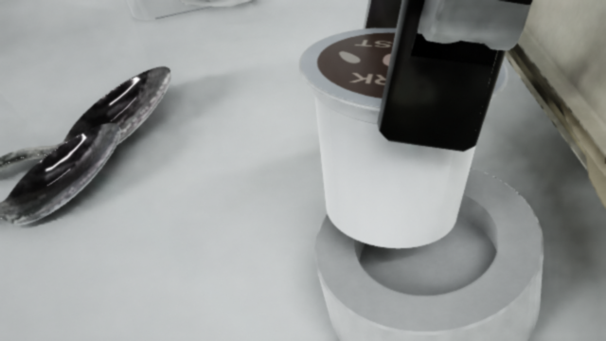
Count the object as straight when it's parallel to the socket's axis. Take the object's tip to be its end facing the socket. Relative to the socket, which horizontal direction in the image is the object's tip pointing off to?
Left
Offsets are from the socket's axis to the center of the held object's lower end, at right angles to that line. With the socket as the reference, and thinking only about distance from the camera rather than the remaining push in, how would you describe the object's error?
Further from the camera than the target
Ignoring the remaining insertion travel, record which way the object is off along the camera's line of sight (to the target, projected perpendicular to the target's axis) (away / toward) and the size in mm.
Away, 7 mm
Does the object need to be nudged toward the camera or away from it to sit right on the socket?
Toward it
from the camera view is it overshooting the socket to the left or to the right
to the left
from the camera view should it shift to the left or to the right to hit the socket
to the right
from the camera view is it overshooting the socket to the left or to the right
to the left
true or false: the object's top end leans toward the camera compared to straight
false
